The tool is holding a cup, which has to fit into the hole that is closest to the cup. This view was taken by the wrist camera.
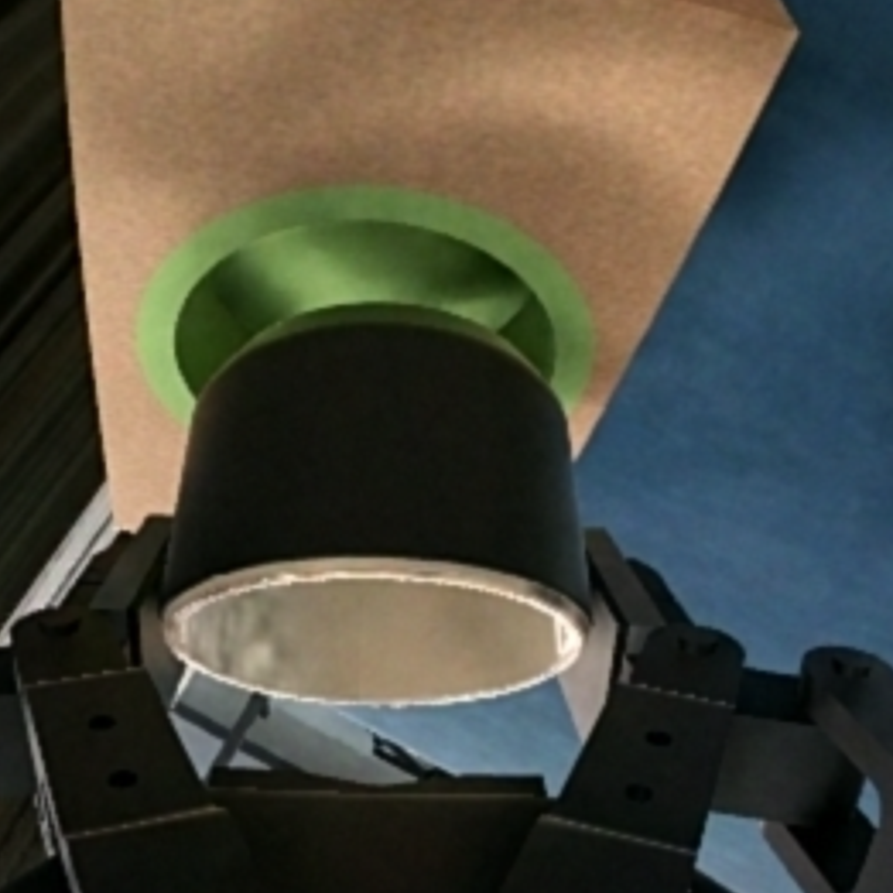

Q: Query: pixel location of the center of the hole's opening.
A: (364, 363)
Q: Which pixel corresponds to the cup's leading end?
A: (380, 394)
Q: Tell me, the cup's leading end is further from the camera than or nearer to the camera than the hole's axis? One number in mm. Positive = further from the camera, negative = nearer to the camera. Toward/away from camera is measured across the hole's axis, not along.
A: -0.6
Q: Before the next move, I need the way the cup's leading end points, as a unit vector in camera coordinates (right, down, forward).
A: [0.03, -0.90, 0.43]
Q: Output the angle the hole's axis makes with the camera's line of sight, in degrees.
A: 50°
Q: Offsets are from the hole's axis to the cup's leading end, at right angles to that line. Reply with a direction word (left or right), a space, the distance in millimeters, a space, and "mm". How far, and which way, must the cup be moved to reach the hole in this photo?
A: left 2.7 mm
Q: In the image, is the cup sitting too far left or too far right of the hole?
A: Right
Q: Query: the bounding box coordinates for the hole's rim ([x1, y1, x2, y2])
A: [173, 221, 556, 470]
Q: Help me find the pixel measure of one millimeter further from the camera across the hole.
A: 4.0
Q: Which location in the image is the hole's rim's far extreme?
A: (361, 470)
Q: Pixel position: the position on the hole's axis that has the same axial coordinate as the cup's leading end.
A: (362, 395)
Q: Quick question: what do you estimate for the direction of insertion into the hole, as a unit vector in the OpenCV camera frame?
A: [0.04, -0.86, 0.51]
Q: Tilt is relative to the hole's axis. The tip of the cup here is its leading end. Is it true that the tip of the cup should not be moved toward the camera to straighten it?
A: Yes
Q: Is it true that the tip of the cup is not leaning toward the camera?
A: No
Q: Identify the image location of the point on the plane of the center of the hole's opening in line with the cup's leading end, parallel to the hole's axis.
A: (381, 361)
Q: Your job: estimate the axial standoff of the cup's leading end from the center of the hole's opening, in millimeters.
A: 6.6 mm
